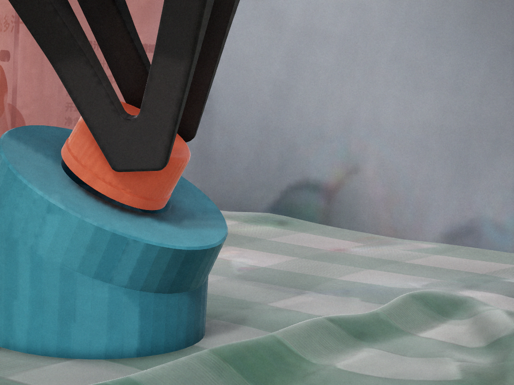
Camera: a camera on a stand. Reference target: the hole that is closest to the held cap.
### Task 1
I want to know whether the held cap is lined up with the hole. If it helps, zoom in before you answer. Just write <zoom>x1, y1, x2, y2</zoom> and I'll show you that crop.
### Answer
<zoom>0, 20, 260, 280</zoom>
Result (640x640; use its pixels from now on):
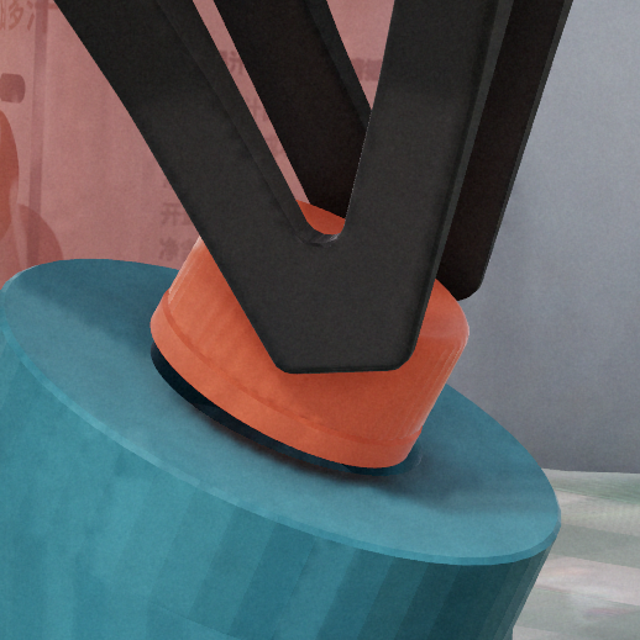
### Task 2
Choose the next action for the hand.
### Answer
Swing the held cap's rear end 5.1 degrees left, pivoting on its leading end. Shift the held cap 1.4 mm right and 5.9 mm away from the camera. Then slide it straight in.
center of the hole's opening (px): (288, 400)
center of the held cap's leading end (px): (282, 383)
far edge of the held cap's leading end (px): (301, 339)
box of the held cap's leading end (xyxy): [151, 303, 410, 467]
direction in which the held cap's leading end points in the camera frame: [-0.49, 0.82, 0.30]
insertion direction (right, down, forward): [-0.41, 0.86, 0.30]
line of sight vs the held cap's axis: 69.7 degrees
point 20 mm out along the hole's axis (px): (354, 250)
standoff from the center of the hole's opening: 3.7 mm
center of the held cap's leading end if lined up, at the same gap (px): (300, 373)
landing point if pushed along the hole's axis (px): (269, 411)
